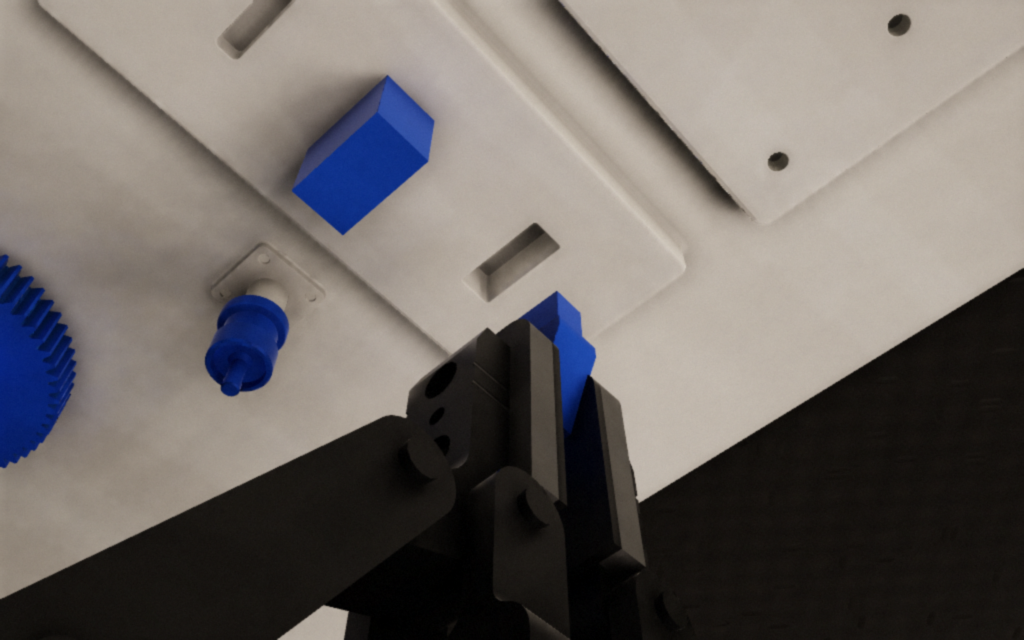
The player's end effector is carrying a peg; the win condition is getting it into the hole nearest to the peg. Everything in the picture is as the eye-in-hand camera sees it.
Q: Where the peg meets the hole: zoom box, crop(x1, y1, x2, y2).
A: crop(340, 120, 640, 420)
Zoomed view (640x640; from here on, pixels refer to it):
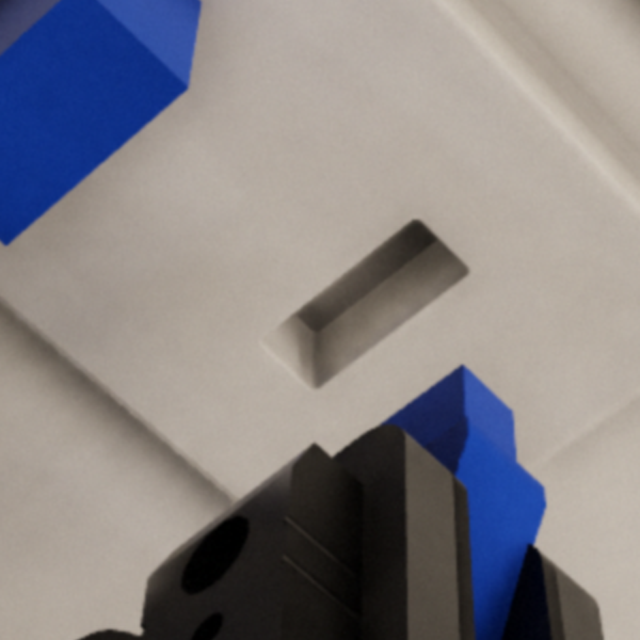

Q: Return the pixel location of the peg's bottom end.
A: (402, 450)

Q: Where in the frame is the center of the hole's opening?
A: (364, 307)

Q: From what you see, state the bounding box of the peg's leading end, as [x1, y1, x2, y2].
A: [293, 363, 513, 531]

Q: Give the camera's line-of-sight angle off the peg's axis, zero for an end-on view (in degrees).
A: 36

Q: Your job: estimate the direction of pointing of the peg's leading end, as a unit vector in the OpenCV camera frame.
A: [0.01, -0.58, 0.81]

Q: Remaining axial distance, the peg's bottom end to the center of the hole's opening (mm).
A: 25.6 mm

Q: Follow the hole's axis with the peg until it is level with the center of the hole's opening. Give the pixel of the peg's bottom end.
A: (398, 288)

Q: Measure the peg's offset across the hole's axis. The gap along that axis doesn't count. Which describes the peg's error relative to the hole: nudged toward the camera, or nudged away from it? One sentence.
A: It's nudged toward the camera.

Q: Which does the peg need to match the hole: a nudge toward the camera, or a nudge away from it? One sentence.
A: It needs a nudge away from the camera.

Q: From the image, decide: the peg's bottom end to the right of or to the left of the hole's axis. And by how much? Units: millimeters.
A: 3.2 mm right

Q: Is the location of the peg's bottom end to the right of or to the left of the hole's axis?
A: right

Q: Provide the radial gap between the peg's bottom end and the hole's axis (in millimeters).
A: 3.8
